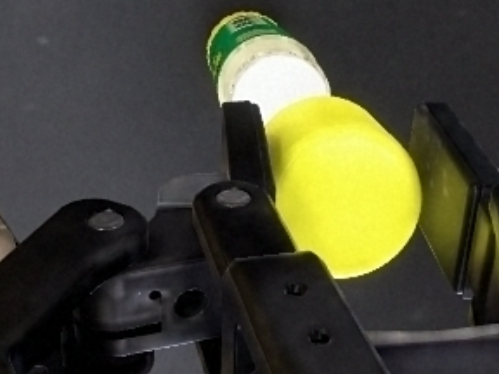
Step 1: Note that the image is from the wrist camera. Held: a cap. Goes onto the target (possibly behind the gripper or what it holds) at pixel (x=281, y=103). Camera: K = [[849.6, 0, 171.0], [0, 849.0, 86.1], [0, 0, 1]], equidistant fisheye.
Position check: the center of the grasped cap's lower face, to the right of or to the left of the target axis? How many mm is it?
Right, 5 mm
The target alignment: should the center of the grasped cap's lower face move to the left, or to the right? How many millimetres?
Left, 5 mm
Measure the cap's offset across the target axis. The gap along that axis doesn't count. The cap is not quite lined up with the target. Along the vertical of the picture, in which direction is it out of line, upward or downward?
Downward
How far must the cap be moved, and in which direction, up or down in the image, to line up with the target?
8 mm up
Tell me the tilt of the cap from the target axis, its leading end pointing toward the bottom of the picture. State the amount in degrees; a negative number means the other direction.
-1
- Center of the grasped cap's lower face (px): [320, 164]
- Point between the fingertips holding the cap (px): [332, 145]
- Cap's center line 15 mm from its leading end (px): [332, 184]
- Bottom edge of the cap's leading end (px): [317, 231]
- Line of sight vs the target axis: 13°
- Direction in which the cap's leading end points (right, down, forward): [0.01, -0.17, 0.98]
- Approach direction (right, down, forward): [0.01, -0.16, 0.99]
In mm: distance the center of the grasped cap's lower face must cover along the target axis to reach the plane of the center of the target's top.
Can't tell exactly when looking along the axis: about 22 to 44 mm. A side view would settle it.
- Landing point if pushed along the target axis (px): [301, 134]
